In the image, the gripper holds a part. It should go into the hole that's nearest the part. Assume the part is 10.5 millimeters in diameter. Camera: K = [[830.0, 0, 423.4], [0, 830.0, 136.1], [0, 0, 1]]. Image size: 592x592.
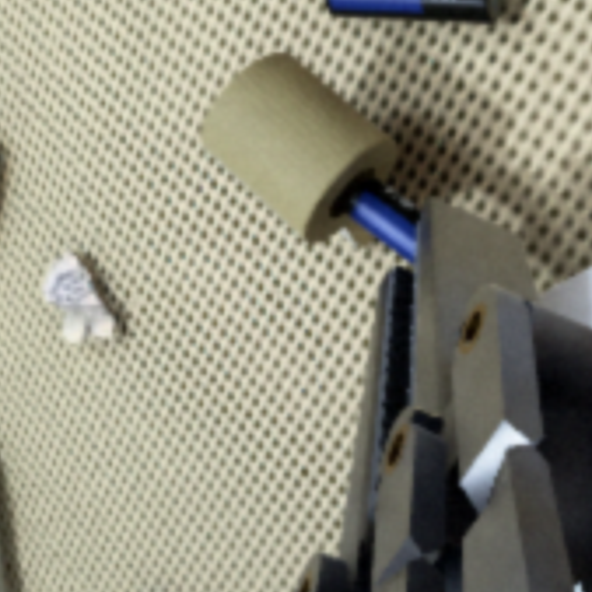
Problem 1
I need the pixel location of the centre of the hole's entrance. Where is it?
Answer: [352, 193]
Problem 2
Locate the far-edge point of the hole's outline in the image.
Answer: [360, 199]
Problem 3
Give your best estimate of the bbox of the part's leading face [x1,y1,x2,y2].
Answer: [344, 175, 376, 215]
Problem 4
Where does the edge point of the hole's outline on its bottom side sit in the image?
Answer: [330, 217]
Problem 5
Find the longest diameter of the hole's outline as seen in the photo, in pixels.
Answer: 66 px
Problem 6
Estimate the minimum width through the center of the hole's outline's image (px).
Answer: 20 px
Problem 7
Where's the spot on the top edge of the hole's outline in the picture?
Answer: [374, 168]
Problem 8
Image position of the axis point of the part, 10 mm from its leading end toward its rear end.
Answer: [395, 221]
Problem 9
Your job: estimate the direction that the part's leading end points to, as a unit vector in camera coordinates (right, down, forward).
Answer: [-0.78, -0.54, 0.32]
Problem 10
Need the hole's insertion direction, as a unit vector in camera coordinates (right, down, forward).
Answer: [-0.74, -0.61, 0.29]
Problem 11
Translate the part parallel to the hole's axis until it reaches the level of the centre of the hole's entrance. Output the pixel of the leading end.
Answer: [355, 190]
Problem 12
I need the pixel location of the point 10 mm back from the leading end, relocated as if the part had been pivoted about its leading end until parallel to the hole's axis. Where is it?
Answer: [393, 224]
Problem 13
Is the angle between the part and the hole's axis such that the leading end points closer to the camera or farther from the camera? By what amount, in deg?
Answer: farther, 2 degrees
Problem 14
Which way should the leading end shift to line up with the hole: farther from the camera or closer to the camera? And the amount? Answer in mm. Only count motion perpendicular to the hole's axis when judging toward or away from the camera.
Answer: Can't tell exactly from this view: somewhere between 4.0 mm closer and 7.0 mm farther. I'd look again from closer, or from another side.
